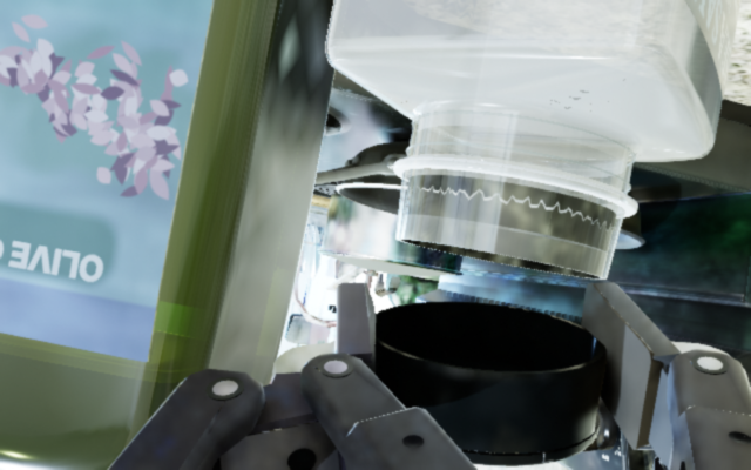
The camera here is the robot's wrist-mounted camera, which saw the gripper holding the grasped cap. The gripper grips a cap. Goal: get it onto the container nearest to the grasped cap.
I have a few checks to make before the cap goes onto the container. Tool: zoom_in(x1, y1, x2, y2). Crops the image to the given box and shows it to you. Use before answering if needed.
zoom_in(250, 20, 700, 470)
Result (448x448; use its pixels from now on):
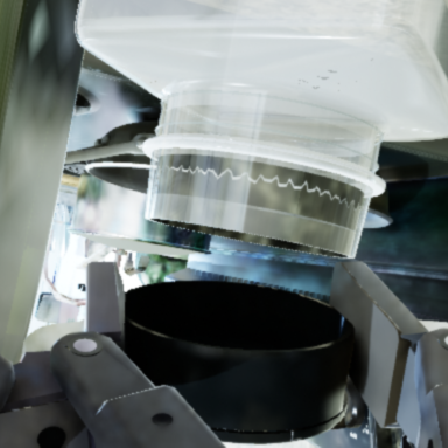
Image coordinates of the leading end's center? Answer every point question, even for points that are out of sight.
(231, 310)
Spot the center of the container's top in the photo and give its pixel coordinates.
(246, 239)
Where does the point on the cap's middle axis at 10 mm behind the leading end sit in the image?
(228, 351)
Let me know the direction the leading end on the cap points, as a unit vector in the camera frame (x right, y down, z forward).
[0.05, -0.99, -0.16]
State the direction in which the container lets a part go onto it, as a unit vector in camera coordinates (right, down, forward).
[0.18, -0.98, 0.05]
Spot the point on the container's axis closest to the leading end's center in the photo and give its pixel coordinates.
(234, 310)
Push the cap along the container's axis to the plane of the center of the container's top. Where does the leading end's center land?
(243, 238)
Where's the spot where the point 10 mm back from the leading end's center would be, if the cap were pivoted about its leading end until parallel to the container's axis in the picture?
(223, 353)
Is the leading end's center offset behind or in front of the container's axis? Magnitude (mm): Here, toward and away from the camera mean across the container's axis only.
Can't tell exactly from this view: somewhere between 6.0 mm in front and 18.0 mm behind. I'd look again from closer, or from another side.
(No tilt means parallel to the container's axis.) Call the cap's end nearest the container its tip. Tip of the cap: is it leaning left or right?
Left.
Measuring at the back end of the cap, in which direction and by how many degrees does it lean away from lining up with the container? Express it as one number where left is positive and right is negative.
-5.1°
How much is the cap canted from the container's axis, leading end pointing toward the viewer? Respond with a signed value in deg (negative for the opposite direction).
13.3
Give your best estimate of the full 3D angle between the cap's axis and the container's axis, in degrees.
14.2
